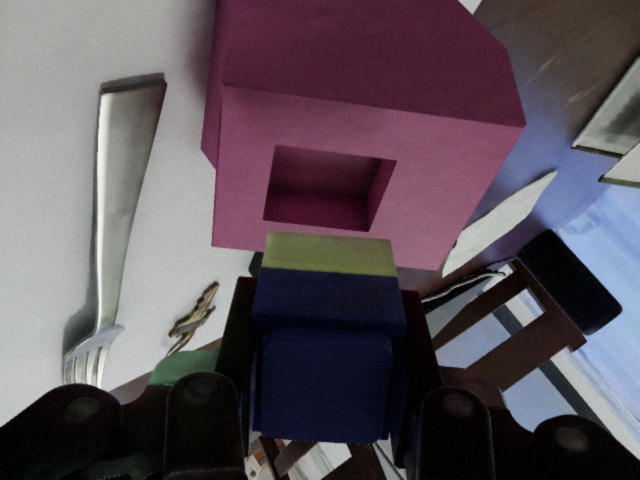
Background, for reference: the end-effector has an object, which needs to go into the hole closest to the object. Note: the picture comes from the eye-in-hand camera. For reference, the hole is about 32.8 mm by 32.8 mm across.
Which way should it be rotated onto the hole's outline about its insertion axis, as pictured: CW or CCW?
CW

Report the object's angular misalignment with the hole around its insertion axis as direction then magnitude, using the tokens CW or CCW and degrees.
CCW 6

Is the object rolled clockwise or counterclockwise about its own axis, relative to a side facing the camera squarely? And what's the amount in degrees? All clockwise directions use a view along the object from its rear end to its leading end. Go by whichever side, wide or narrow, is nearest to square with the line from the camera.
Clockwise, 4 degrees

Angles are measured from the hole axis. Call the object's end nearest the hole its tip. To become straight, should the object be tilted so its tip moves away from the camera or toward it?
It should be tilted so its tip moves toward the camera.

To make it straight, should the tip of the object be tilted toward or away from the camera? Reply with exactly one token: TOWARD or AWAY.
TOWARD

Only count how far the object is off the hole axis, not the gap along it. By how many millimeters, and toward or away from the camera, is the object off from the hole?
8 mm away from the camera.

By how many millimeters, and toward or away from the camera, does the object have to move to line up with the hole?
8 mm toward the camera.

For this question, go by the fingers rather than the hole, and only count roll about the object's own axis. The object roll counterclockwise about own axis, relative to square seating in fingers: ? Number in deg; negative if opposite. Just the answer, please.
+1

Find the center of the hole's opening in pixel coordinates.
(325, 192)

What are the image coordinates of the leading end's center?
(324, 287)

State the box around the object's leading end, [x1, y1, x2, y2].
[264, 230, 390, 339]

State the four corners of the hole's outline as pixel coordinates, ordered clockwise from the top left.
(275, 144), (397, 160), (368, 232), (262, 220)

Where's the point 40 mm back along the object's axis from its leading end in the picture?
(323, 383)

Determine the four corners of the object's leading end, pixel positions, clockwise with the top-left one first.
(268, 230), (390, 238), (376, 339), (264, 331)

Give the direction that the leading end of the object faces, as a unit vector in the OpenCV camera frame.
[0.01, -0.44, 0.90]

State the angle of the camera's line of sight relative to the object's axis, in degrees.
31 degrees

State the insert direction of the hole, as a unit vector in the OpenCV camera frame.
[0.01, -0.81, 0.58]

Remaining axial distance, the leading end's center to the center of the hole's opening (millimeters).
26 mm

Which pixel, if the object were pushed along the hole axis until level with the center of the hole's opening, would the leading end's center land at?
(325, 210)

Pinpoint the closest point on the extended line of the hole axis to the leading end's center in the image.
(325, 270)

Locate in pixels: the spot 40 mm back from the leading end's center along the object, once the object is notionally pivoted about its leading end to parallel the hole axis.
(324, 434)
